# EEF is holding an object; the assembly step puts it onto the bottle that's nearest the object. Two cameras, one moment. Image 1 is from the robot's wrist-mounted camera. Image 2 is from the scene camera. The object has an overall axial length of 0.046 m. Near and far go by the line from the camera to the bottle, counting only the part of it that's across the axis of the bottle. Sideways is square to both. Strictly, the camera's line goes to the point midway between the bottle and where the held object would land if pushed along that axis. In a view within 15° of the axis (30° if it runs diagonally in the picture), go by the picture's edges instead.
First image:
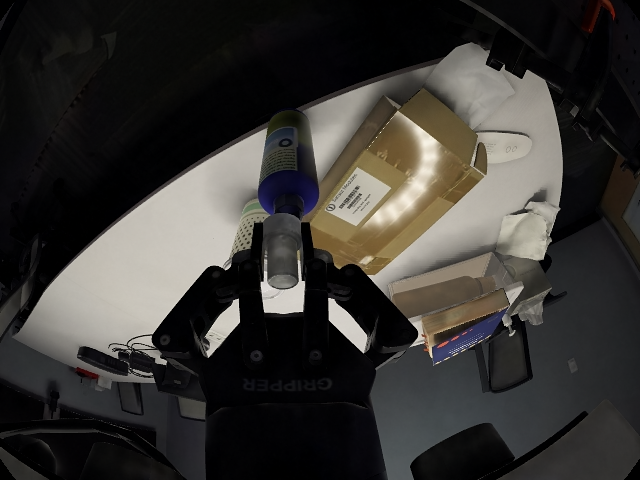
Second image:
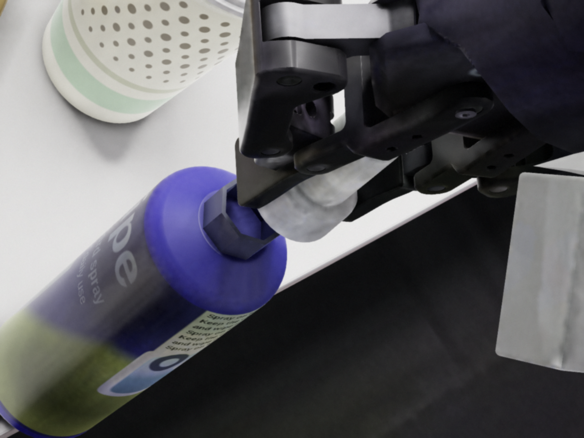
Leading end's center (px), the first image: (281, 227)
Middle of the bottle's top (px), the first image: (288, 215)
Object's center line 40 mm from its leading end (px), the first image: (282, 274)
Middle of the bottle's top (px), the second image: (253, 209)
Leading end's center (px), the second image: (293, 199)
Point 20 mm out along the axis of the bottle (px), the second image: (287, 181)
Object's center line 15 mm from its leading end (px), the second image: (319, 177)
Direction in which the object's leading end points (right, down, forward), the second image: [-0.51, 0.41, 0.76]
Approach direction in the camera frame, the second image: [-0.52, 0.41, 0.75]
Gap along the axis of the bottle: 14.7 mm
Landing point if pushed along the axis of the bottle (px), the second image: (268, 219)
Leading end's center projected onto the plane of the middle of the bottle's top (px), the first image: (281, 212)
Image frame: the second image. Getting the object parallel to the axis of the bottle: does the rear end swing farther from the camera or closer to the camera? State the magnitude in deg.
Farther, 1 degree
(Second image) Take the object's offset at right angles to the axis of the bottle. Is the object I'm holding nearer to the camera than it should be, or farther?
It's farther than it should be.
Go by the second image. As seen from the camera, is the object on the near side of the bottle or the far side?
far
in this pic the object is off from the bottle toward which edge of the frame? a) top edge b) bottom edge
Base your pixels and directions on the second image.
b
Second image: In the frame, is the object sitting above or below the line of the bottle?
Below
